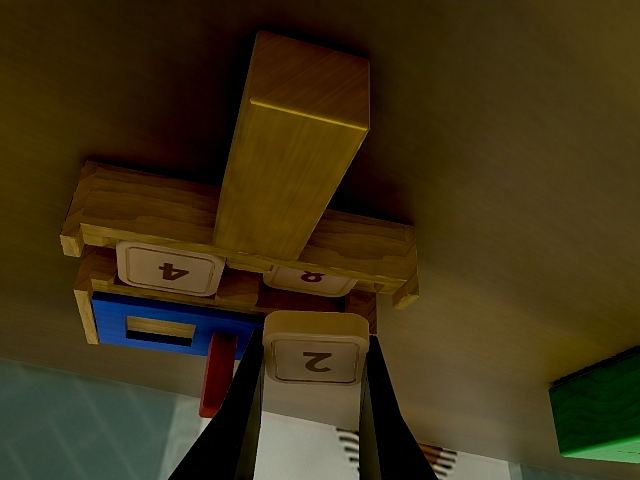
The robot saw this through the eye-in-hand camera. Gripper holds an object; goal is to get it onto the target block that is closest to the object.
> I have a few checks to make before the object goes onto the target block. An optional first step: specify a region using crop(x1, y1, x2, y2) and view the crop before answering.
crop(210, 200, 410, 400)
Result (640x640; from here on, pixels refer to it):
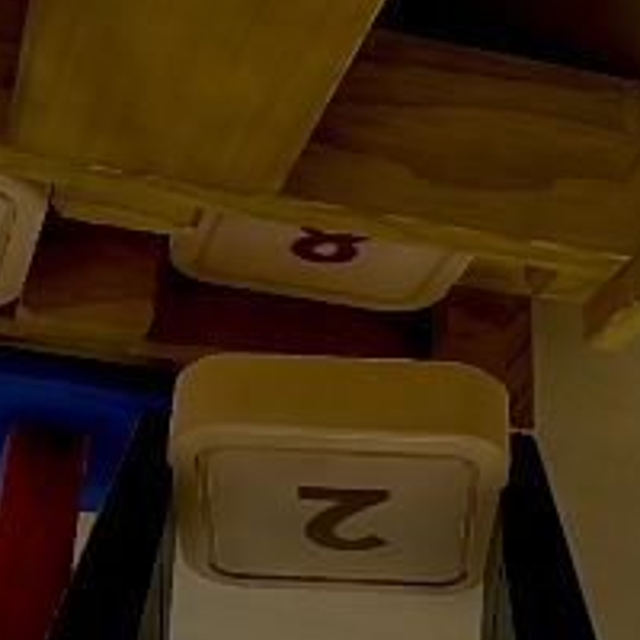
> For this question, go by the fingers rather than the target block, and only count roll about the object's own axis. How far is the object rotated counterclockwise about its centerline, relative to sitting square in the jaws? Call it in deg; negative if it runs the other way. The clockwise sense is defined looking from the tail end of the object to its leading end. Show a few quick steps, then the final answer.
Across its leading end, its midline runs from (183, 436) to (501, 450)
Square in the fingers, that would run from (182, 433) to (500, 453)
So it's rolled about 2° counterclockwise
Answer: 2
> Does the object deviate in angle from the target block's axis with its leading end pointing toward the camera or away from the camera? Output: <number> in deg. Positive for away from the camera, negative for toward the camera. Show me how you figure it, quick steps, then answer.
If it were straight, the object would be seen about 70° from end-on
It's seen about 59° from end-on
Its tail end leans 70 - 59 = 11° toward the camera, so its leading end points away from the camera
Answer: 11
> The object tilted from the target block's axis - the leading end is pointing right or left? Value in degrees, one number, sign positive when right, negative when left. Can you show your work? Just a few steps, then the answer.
Leading end at (341, 443)
10 mm back along its center line: (336, 547)
If it were straight, that would be at (336, 555)
The difference has a component of 1.0 px left
At about 11.83 px/mm, that's 1.0 / 11.83 = 0.1 mm
Its tail end leans asin(0.1 / 10) = 1° that way, so its leading end points right
Answer: 1
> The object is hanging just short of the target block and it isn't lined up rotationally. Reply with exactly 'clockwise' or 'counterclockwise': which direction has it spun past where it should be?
counterclockwise
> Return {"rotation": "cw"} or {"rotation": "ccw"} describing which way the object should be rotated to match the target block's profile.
{"rotation": "cw"}
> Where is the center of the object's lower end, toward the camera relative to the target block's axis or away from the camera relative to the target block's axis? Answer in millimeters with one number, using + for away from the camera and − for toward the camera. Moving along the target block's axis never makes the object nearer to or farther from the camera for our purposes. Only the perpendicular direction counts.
0.2
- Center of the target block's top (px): (333, 240)
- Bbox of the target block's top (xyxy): [157, 142, 529, 320]
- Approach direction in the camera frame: [0.04, -0.86, 0.51]
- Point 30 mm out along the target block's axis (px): (316, 556)
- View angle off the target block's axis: 63°
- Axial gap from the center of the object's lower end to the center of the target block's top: 19.8 mm
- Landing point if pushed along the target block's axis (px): (350, 242)
